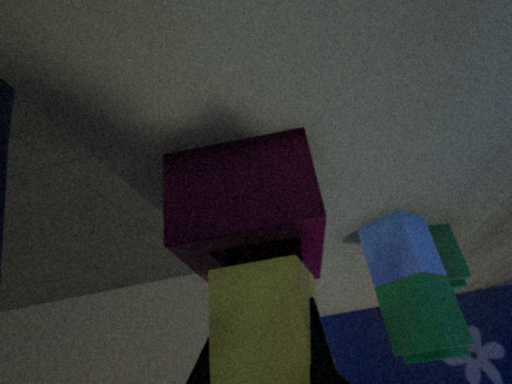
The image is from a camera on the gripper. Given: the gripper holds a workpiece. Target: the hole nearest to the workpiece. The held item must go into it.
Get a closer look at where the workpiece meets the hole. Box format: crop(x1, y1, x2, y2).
crop(130, 114, 400, 384)
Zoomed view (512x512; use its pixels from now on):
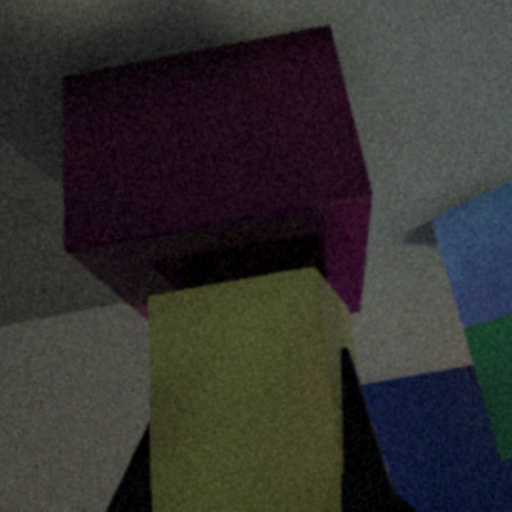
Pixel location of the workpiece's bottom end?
(255, 301)
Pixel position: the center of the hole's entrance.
(246, 271)
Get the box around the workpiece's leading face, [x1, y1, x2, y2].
[147, 265, 348, 329]
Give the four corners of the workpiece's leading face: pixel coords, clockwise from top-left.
(147, 295), (314, 265), (348, 306), (209, 329)
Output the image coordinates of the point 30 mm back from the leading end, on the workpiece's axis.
(270, 470)
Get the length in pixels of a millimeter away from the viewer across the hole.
1.5
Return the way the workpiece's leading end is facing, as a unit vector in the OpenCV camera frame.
[-0.08, -0.88, 0.48]
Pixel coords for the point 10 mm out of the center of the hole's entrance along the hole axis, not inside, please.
(253, 320)
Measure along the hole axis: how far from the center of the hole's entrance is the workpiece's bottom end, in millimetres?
7.0 mm
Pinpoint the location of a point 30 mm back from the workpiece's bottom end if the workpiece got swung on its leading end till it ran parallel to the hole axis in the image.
(279, 468)
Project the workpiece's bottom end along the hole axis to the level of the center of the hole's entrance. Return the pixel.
(250, 267)
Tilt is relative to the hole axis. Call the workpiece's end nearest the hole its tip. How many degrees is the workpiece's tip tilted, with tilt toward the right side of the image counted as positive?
3°
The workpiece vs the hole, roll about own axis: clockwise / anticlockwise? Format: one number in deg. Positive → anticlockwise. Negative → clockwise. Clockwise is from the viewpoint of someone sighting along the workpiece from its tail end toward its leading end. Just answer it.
11
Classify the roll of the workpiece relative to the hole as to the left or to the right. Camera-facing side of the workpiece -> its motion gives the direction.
Left
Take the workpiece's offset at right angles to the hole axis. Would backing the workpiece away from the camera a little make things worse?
No
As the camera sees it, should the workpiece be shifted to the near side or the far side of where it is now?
the far side
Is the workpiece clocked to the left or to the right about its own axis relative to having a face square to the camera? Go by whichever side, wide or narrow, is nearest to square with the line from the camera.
Left
